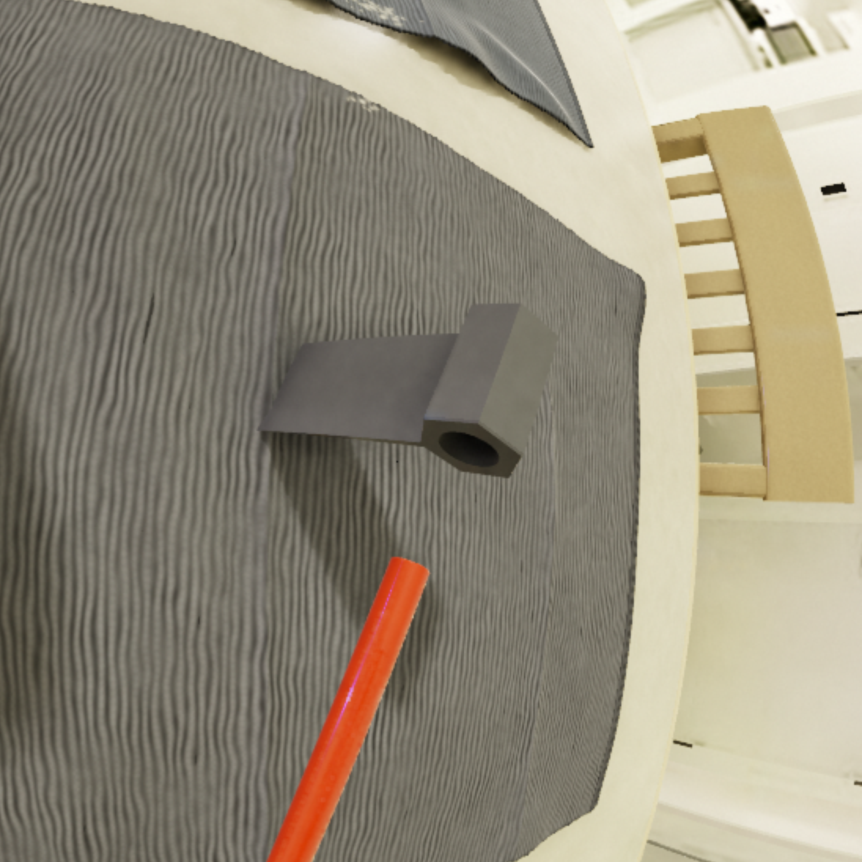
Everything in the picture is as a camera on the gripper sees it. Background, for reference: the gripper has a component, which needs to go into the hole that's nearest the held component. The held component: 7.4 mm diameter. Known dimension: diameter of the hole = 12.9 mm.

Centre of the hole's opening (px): (468,449)
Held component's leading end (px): (410,565)
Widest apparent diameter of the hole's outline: 64 px
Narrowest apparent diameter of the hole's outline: 28 px
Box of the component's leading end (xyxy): [391, 556, 430, 573]
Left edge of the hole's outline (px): (438,438)
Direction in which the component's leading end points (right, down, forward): [0.37, -0.90, 0.25]
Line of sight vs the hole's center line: 64.0°
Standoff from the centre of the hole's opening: 26.9 mm
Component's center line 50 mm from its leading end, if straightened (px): (300,823)
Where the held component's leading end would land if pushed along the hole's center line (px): (460,437)
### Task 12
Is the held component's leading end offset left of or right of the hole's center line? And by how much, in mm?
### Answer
Left, 2.3 mm
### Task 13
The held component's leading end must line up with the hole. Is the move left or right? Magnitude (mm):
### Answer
Right, 2.3 mm
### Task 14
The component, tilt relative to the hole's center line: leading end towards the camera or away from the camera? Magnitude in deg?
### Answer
Away, 0.2°
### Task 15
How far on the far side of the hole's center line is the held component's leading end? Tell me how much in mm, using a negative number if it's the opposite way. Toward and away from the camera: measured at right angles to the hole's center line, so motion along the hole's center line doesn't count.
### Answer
-3.8
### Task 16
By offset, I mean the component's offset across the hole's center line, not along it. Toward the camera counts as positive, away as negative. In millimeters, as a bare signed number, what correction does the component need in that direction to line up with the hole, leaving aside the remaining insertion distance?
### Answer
-3.8
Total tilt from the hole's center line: 1.0°
